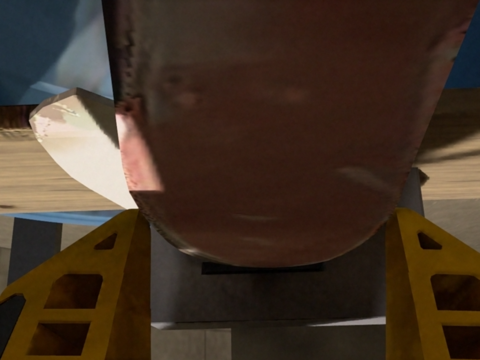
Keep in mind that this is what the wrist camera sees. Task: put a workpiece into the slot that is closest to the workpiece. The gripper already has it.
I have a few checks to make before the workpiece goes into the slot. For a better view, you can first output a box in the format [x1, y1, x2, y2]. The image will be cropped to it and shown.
[110, 60, 380, 330]
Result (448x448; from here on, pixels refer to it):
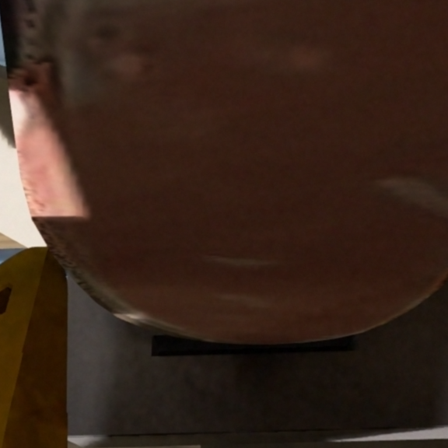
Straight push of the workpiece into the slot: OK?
No. Twist the workpiece 2° counterclockwise, as seen from its rear end. Then guide it straight in.
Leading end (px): (253, 338)
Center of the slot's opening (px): (255, 342)
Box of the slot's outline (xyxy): [151, 329, 359, 356]
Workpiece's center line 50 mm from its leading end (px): (257, 297)
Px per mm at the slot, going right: 4.4
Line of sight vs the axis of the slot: 10°
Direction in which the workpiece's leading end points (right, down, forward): [0.02, 0.29, 0.96]
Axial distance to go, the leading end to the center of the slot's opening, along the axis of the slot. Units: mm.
Hard to tell when looking along the axis: probably 0 to 7 mm. A side view would help.
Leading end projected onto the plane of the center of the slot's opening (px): (253, 340)
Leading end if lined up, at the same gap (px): (255, 341)
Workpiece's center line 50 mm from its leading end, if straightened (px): (259, 287)
